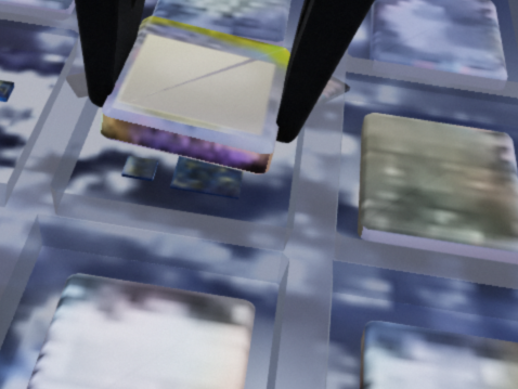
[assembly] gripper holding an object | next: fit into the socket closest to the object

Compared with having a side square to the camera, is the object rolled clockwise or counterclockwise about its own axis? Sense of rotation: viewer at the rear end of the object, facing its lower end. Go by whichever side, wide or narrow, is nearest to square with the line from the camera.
Clockwise
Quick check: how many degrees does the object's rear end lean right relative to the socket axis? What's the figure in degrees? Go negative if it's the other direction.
4.9
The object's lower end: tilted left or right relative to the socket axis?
Left
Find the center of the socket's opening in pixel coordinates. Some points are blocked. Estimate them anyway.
(193, 121)
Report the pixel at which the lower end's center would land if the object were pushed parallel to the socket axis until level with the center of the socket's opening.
(197, 120)
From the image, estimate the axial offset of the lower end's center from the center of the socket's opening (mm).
3.2 mm
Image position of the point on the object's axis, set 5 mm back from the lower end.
(204, 77)
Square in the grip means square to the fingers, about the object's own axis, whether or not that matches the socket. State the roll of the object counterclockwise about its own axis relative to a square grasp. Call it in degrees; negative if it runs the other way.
0.2
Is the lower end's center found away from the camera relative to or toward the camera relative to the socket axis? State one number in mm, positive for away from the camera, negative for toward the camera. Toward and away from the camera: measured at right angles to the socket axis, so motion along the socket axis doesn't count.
0.6
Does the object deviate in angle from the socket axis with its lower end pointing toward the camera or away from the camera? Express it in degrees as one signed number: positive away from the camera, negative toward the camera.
-0.7
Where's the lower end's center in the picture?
(199, 104)
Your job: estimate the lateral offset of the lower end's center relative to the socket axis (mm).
0.8 mm
